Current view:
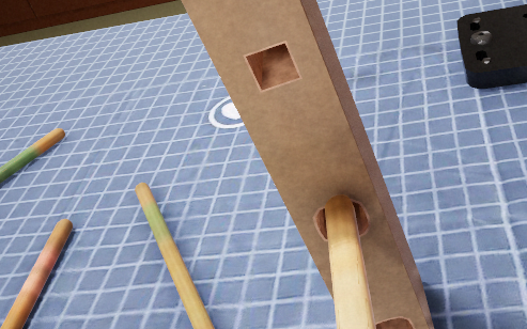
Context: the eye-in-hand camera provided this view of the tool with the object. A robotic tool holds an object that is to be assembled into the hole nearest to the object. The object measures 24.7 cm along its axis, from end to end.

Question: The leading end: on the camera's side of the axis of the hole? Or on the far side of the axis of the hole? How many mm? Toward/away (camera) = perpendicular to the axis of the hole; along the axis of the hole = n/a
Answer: Camera's side, 8.0 mm
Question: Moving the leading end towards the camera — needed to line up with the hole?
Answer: No
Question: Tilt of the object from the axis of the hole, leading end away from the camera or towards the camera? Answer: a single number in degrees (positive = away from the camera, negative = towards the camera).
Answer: 9
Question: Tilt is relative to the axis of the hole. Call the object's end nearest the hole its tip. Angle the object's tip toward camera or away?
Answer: toward
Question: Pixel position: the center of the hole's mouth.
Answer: (342, 221)
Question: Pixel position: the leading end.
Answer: (339, 203)
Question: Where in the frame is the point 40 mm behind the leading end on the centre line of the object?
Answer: (354, 313)
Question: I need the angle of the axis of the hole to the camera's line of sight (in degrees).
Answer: 43°
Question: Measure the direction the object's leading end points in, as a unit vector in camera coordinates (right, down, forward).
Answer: [-0.06, -0.40, 0.91]
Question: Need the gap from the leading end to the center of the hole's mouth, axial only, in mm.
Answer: 1.9 mm
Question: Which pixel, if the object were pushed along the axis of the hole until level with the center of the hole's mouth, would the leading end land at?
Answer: (338, 198)
